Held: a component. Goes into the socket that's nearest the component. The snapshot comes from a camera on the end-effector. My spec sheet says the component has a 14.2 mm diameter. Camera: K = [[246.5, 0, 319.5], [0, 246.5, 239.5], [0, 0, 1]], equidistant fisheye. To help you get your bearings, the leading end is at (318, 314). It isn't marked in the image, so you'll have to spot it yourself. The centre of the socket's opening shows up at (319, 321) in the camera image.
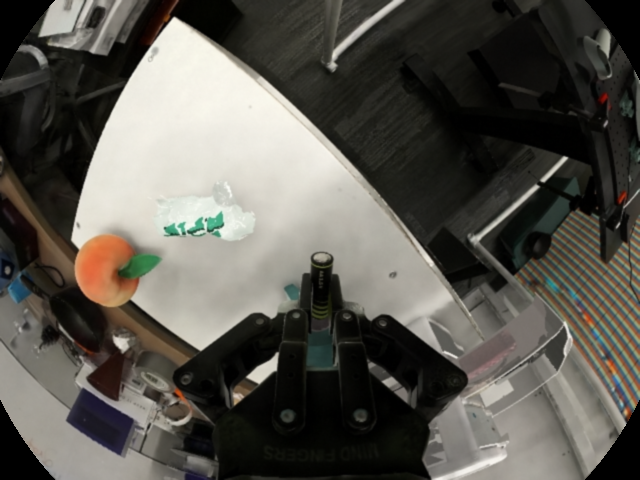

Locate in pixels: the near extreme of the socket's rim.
(321, 329)

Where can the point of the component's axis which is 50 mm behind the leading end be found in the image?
(322, 258)

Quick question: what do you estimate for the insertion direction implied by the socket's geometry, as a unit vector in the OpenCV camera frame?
[0.18, 0.87, 0.45]

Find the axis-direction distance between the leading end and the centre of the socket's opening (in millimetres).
11 mm

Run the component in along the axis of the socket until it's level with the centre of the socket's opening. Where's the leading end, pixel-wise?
(321, 323)

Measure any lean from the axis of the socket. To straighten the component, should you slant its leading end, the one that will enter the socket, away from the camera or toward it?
toward

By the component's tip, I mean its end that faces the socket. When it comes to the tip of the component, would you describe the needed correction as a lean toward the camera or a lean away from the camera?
Toward

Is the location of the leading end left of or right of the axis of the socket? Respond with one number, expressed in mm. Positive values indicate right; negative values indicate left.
1

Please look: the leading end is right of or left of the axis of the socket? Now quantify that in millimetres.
Right, 1 mm

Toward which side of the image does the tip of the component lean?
Left

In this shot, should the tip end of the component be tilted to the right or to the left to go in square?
It should be tilted to the right.

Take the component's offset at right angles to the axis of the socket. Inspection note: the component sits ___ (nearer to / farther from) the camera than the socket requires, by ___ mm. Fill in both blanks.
Nearer to, 3 mm

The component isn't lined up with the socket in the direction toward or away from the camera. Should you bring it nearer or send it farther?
Farther

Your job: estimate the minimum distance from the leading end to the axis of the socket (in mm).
3 mm
